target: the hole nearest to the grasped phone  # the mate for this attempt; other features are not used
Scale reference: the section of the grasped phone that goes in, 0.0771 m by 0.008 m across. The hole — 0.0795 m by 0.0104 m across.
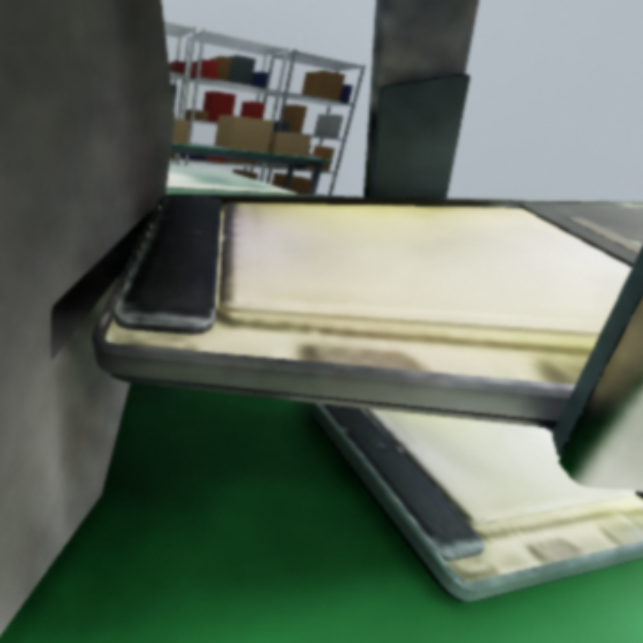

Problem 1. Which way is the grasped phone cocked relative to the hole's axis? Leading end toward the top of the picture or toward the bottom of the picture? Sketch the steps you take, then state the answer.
Leading end at (136, 255)
50 mm back along its center line: (333, 265)
If it were straight, that would be at (328, 289)
The difference has a component of 24.2 px toward the top of the picture
At about 4.01 px/mm, that's 24.2 / 4.01 = 6.0 mm
Its back end leans asin(6.0 / 50) = 7° that way, so its leading end points toward the bottom of the picture
Answer: down
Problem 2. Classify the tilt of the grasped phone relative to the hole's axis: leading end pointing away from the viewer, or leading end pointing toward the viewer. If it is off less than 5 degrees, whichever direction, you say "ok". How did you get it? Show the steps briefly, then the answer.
If it were straight, the grasped phone would be seen about 78° from end-on
It's seen about 76° from end-on
Its back end leans 78 - 76 = 2° toward the viewer, so its leading end points away from the viewer
Answer: ok
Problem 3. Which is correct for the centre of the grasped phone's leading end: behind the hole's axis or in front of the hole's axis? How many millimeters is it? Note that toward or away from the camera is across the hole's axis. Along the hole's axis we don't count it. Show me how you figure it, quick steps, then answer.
Leading end at (136, 255), hole at (121, 255)
Gap along the axis ≈ 3.8 mm
Pushed straight in, it lands at (123, 253)
Its miss has a component of 1.5 px away from the viewer
Scale that way ≈ 0.89 px/mm
Offset = 1.5 / 0.89 = 1.7 mm
Answer: behind, 1.7 mm
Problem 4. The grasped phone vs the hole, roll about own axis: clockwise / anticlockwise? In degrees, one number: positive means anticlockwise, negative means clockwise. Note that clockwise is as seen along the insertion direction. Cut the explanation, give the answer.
11
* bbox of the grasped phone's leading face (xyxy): [86, 195, 160, 365]
